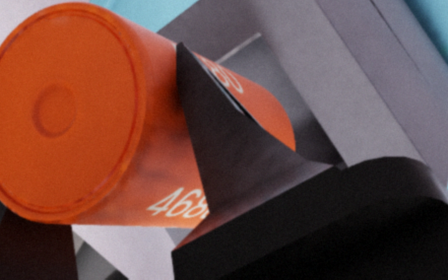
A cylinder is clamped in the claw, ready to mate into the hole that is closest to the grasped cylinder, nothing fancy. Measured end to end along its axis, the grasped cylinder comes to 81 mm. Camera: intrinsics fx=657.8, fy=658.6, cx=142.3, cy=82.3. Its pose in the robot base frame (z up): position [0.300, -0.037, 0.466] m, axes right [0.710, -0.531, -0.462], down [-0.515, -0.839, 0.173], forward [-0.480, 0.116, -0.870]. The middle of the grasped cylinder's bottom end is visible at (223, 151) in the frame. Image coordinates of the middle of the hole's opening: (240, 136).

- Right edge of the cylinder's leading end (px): (295, 161)
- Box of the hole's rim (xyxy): [145, 30, 349, 233]
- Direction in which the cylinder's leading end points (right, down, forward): [0.53, 0.20, 0.82]
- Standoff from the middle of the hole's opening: 17.2 mm
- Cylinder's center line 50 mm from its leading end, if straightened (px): (149, 206)
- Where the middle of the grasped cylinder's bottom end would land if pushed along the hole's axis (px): (241, 137)

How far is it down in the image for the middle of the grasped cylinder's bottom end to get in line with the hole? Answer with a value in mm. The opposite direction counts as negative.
-0.4

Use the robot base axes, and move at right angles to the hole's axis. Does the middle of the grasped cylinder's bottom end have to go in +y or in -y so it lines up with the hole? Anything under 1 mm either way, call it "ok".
ok

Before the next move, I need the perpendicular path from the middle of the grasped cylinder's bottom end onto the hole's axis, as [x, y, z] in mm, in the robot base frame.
[-0.1, 0.5, 0.0]

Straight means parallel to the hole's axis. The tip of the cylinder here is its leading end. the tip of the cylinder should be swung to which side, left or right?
left

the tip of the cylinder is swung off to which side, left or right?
right

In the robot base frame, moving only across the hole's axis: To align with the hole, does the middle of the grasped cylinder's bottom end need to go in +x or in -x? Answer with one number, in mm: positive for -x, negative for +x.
0.1

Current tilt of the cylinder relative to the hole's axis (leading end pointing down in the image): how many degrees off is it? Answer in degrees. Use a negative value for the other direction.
21

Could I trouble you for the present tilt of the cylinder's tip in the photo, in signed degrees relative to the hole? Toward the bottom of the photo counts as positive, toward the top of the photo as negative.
+21°

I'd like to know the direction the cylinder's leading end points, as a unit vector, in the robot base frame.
[-0.12, -0.35, -0.93]
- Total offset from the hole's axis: 0.6 mm
